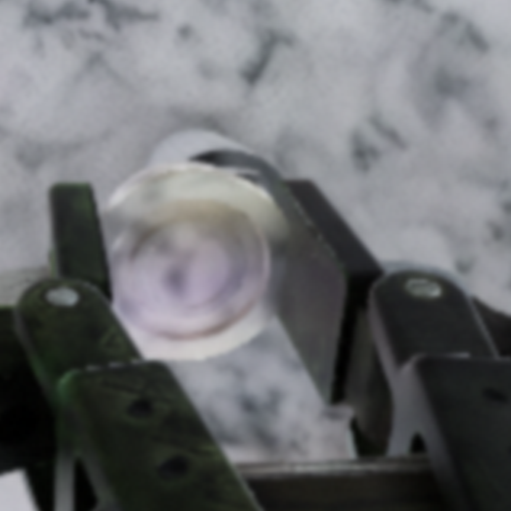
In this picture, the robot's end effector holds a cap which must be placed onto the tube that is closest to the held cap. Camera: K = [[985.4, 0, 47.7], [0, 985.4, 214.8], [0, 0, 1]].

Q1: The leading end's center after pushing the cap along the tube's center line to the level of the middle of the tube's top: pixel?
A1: [174, 227]
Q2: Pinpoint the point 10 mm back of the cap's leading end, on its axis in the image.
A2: [186, 263]
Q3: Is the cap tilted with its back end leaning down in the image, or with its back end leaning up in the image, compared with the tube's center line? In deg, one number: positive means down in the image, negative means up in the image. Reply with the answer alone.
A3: +19
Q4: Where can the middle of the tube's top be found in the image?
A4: [231, 232]
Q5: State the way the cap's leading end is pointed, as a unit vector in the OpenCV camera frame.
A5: [-0.02, -0.45, 0.89]
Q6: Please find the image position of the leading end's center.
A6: [177, 235]
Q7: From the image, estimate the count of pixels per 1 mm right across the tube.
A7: 5.5
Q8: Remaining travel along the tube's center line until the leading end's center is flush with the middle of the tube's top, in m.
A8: Hard to tell from nearly end-on: probably 0.001 to 0.020 m. A look from the side would settle it.
